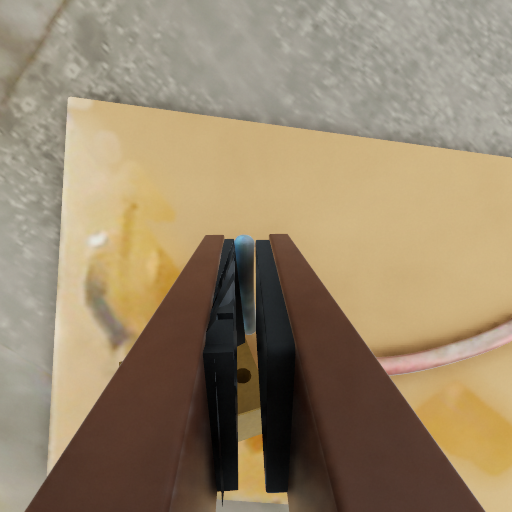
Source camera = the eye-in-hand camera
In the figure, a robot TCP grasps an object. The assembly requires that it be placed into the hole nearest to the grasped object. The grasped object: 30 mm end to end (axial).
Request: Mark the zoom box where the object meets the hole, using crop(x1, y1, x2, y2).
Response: crop(120, 230, 330, 440)
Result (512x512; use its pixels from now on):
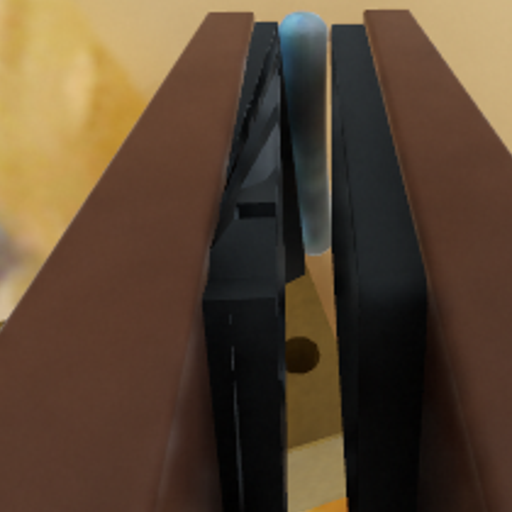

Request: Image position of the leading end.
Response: [314, 247]

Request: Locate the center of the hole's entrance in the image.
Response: [298, 355]

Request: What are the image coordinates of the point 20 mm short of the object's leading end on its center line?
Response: [306, 105]

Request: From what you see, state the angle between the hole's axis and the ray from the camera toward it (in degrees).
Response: 31

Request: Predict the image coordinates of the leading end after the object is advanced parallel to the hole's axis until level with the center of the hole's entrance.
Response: [297, 367]

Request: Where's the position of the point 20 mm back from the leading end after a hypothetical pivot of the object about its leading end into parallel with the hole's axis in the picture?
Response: [332, 115]

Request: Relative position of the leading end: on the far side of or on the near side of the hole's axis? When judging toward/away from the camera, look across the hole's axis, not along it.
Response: Near side

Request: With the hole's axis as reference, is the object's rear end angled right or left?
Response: Left

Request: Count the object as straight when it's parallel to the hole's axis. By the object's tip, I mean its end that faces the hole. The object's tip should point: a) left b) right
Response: a

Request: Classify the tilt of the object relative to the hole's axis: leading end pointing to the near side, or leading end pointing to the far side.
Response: Near side

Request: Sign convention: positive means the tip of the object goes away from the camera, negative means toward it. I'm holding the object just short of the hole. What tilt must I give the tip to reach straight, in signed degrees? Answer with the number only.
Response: 4

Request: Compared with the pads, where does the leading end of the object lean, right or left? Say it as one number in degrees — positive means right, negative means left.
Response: 1
